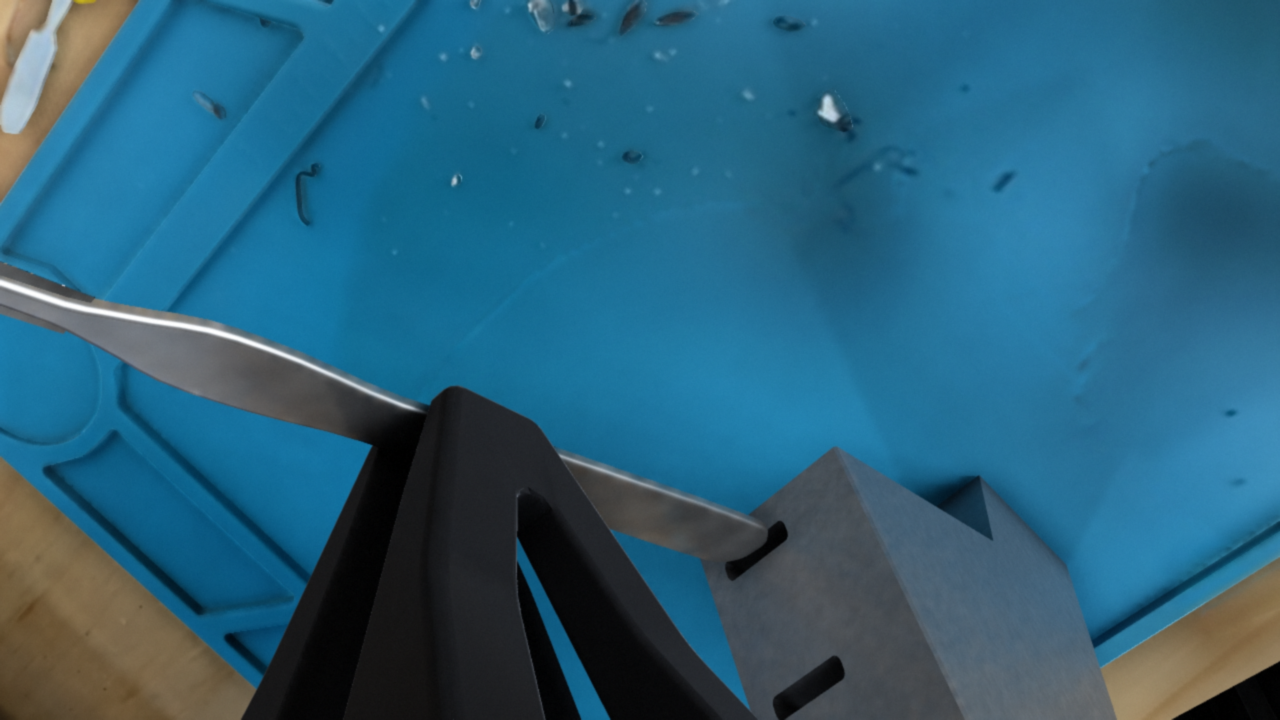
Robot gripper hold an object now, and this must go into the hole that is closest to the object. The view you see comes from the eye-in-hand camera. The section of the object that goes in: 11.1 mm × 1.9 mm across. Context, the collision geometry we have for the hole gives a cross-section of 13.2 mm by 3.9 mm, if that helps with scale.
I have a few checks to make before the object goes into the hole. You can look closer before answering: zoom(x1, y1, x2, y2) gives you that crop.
zoom(570, 350, 900, 680)
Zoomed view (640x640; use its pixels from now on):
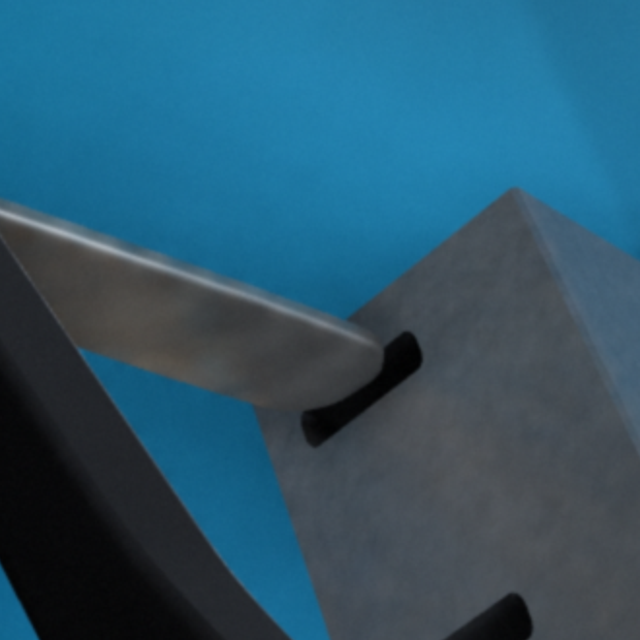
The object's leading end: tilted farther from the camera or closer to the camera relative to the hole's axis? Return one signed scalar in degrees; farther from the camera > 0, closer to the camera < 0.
9
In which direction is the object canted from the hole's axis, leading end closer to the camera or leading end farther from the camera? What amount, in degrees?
9 degrees farther
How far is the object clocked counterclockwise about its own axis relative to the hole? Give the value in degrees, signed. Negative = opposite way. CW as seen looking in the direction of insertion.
-3
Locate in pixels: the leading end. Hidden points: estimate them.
x=357, y=382
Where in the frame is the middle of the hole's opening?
x=360, y=389
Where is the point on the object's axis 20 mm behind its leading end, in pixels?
x=215, y=334
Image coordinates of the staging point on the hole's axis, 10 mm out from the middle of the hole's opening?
x=281, y=352
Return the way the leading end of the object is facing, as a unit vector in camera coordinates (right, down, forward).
[0.62, 0.31, 0.72]
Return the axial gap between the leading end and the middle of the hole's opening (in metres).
0.0006
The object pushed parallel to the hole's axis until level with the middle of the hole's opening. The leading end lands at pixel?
x=362, y=385
